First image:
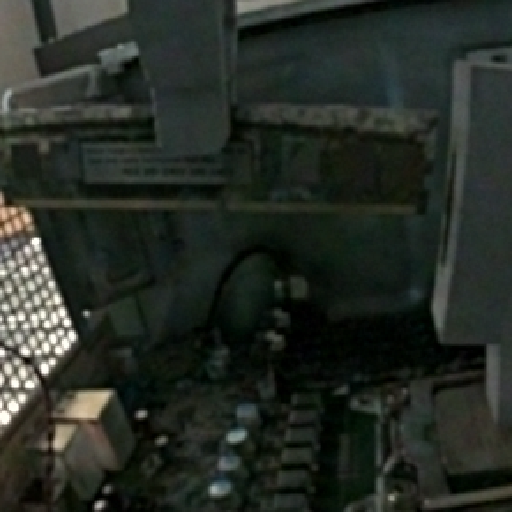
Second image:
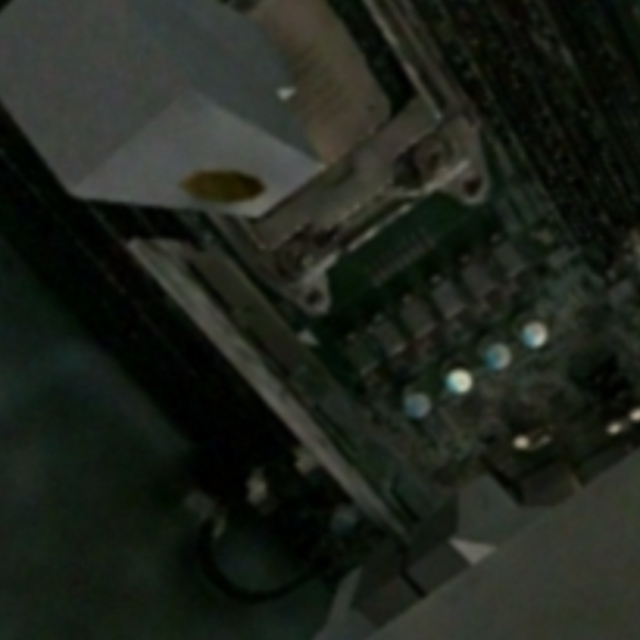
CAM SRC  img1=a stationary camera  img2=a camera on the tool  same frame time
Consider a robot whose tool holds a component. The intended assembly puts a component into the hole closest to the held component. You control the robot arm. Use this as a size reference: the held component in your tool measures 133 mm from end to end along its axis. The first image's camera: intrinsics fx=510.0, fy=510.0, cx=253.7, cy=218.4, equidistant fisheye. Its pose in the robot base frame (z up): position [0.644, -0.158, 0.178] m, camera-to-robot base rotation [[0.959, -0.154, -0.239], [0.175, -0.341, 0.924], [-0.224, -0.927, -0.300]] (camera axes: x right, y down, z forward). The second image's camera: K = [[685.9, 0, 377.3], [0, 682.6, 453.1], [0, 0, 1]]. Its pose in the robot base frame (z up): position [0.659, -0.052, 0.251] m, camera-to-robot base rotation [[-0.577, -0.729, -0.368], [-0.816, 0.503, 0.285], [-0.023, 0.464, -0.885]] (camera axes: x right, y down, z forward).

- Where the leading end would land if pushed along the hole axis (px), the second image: (161, 221)

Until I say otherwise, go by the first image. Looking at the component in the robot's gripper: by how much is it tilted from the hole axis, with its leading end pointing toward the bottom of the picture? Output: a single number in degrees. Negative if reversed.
0
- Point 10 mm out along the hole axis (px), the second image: (265, 238)
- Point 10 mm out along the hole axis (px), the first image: (414, 210)
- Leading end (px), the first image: (431, 164)
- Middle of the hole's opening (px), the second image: (230, 187)
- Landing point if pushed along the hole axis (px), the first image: (446, 165)
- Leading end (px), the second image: (177, 244)
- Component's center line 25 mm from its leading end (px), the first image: (348, 161)

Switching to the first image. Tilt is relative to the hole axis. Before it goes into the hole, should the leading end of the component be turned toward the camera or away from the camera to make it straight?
toward
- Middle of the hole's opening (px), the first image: (448, 212)
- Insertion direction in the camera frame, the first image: [0.98, 0.03, -0.17]
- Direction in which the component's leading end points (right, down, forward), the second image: [-0.66, -0.75, -0.12]

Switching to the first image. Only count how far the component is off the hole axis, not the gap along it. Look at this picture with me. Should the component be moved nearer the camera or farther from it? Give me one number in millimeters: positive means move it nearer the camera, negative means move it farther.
+6.1 mm

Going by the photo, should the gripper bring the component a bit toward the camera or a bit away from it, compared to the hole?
A bit toward the camera, 6.1 mm.
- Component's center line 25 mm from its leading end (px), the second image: (282, 362)

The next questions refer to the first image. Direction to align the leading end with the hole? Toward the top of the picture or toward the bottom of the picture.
Down

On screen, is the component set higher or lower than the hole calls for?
higher
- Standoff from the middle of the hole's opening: 4.3 mm

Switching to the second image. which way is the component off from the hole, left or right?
left

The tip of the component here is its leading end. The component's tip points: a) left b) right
a
